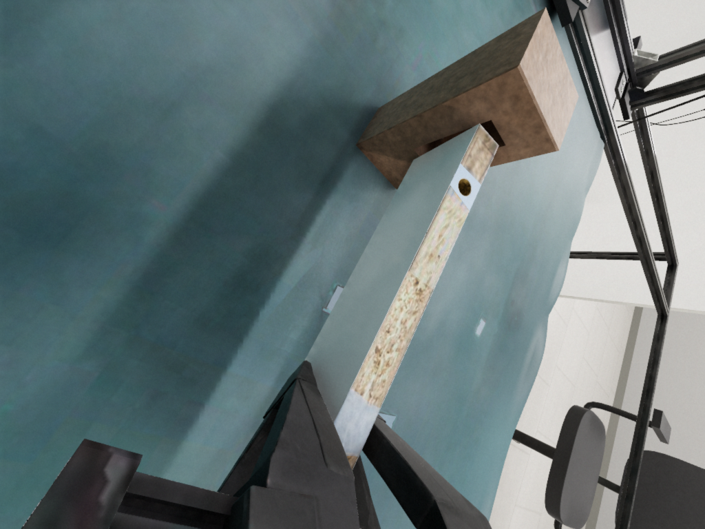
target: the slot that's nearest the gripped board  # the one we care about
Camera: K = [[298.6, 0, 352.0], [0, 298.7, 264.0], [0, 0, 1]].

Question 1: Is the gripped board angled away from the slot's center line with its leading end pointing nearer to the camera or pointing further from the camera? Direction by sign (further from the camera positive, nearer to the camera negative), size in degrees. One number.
-1
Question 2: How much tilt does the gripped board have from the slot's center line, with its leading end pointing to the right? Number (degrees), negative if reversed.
0
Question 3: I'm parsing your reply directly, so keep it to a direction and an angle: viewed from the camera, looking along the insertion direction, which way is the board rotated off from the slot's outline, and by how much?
counterclockwise 9°
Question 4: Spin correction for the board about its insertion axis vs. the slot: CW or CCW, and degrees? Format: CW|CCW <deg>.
CW 9
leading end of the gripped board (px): [451, 153]
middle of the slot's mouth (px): [455, 147]
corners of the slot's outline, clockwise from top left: [413, 148], [491, 119], [505, 145], [428, 167]
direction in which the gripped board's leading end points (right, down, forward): [0.46, -0.85, 0.26]
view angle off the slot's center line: 47°
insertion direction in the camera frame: [0.46, -0.84, 0.28]
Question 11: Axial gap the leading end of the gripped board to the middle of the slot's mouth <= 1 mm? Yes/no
no
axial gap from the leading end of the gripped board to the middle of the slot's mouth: 6.9 mm
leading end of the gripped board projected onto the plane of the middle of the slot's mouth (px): [455, 144]
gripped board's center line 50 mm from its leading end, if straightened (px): [417, 222]
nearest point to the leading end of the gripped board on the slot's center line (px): [450, 155]
